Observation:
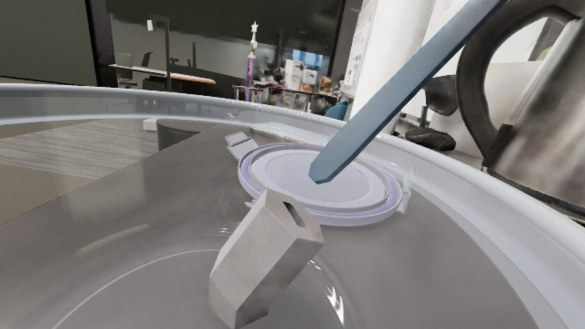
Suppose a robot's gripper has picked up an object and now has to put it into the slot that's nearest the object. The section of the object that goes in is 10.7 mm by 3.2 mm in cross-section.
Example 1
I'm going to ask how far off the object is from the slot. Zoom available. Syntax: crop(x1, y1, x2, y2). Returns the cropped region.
crop(220, 60, 420, 260)
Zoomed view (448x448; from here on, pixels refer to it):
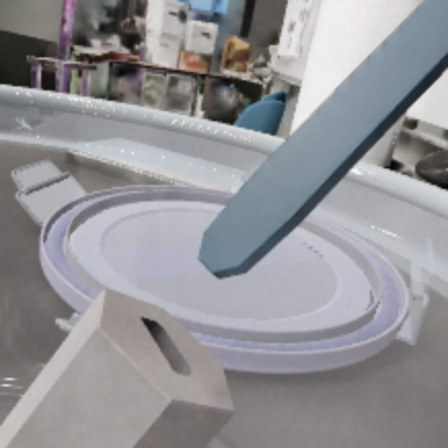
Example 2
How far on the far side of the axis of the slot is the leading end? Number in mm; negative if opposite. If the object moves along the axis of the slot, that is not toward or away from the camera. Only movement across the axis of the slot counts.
-3
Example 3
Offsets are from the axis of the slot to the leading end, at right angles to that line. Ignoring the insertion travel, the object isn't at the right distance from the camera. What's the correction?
Move it farther from the camera.
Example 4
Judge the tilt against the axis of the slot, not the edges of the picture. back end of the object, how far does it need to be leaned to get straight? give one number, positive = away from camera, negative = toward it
-8°
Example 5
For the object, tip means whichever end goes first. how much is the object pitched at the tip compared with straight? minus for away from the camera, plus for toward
+8°
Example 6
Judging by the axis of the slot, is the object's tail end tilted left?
No
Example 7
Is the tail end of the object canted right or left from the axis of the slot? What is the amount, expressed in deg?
Right, 6 degrees
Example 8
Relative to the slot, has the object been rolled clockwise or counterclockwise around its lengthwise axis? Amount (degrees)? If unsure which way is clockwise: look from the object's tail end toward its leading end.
Counterclockwise, 3 degrees
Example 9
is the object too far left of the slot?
yes
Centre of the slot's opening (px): [167, 345]
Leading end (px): [208, 269]
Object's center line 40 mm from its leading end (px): [410, 62]
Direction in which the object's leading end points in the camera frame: [-0.69, 0.72, 0.09]
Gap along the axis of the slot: 14 mm
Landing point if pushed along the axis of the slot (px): [150, 341]
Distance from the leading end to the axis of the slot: 4 mm
